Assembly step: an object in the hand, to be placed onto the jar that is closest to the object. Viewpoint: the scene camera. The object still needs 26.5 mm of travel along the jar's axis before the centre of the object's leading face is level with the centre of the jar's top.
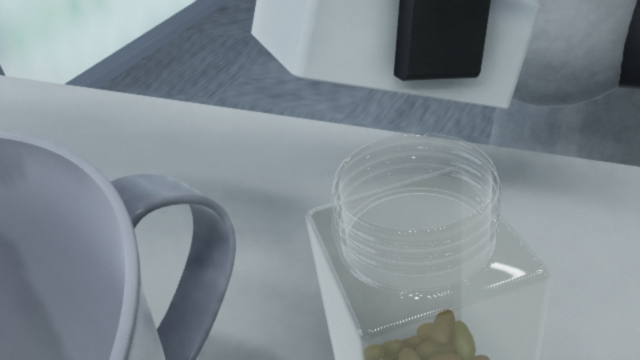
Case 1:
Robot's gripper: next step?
Swing the object's top 18.3 degrees left and 18.6 degrees closer to the camera, pivoting on its lower end. Move the object 10 mm right and 17 mm closer to the camera. Then guide it straight on.

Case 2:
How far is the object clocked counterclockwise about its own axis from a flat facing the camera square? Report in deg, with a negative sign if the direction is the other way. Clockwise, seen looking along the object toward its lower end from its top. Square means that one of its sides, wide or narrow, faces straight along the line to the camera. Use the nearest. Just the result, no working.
22.6

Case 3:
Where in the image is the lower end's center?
(368,67)

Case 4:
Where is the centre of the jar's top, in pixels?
(413,177)

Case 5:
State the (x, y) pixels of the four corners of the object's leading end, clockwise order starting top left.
(249,32), (417,61), (512,110), (293,77)

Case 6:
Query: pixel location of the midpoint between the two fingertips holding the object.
(386,35)

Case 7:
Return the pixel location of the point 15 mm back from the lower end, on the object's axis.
(381,12)

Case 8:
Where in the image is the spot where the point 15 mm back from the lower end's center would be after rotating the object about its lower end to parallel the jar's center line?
(363,16)

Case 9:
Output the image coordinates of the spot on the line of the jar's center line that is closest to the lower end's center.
(409,94)
